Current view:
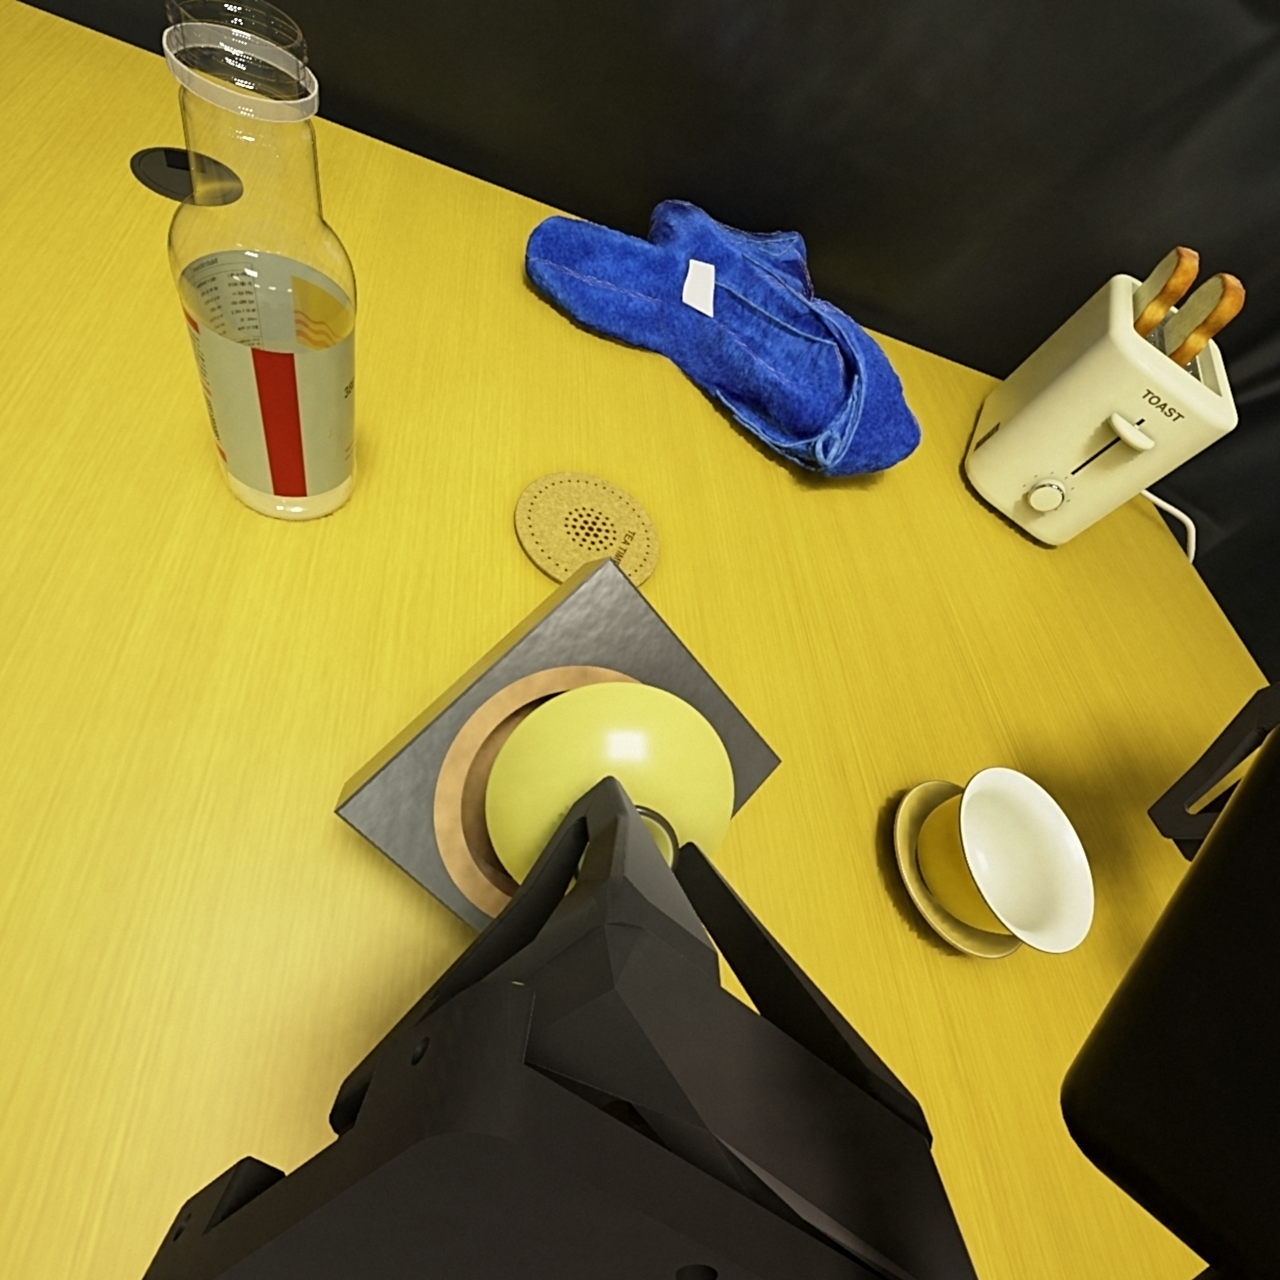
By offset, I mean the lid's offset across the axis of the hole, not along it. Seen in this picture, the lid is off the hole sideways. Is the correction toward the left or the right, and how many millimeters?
Toward the left, 4 mm
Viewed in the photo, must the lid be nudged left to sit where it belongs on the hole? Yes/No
Yes
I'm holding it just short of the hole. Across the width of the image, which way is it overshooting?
To the right.
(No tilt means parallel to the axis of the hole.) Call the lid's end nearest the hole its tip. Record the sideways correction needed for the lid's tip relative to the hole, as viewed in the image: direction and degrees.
Left, 12°
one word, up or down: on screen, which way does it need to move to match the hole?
down
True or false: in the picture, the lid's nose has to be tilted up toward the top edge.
False
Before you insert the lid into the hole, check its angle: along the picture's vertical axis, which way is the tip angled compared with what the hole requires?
Up
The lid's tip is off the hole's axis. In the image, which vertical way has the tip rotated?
Up
